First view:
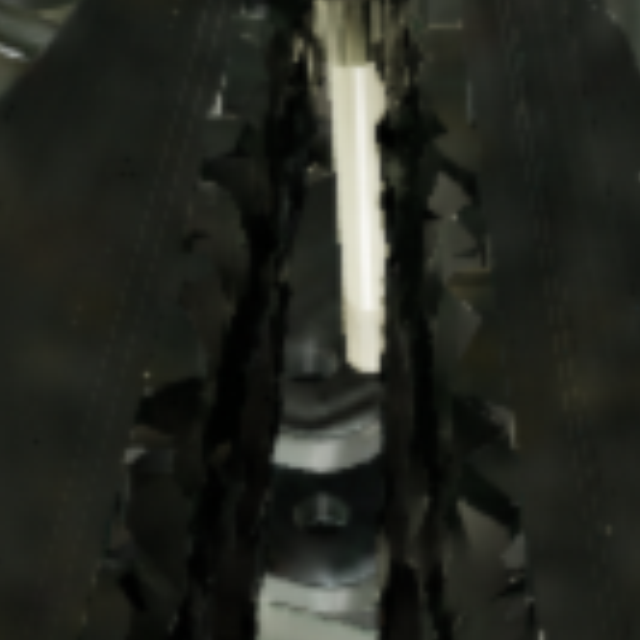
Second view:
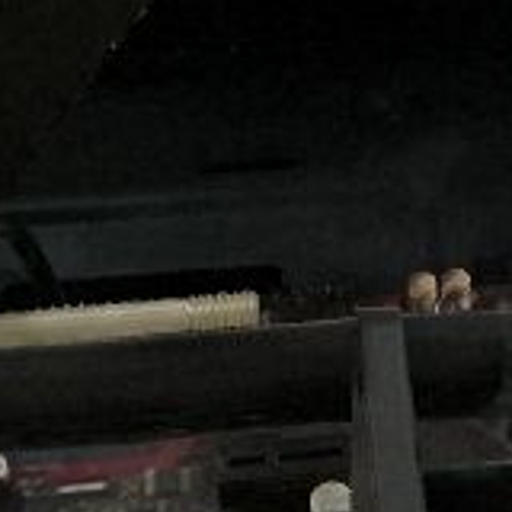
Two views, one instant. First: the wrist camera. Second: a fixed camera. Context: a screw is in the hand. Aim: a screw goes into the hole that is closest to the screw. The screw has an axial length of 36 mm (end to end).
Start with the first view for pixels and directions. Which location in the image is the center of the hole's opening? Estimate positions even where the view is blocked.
(308,361)

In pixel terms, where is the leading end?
(373,357)

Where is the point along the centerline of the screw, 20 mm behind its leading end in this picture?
(361,151)

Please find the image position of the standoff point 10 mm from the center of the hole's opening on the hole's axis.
(300,273)

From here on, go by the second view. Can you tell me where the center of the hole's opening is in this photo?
(360,389)

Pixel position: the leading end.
(259,308)

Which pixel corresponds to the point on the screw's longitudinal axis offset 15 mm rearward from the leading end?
(95,322)

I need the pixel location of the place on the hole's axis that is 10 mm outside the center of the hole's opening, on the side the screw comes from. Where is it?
(253,399)

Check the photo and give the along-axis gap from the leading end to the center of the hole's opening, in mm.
9

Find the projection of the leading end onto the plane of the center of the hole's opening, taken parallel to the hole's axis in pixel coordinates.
(353,300)

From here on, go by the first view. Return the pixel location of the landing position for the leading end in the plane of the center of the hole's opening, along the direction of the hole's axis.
(377,434)

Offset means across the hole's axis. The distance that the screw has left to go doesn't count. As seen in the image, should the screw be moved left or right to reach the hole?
Left

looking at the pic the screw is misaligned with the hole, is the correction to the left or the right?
to the left

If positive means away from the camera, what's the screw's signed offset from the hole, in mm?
-7 mm
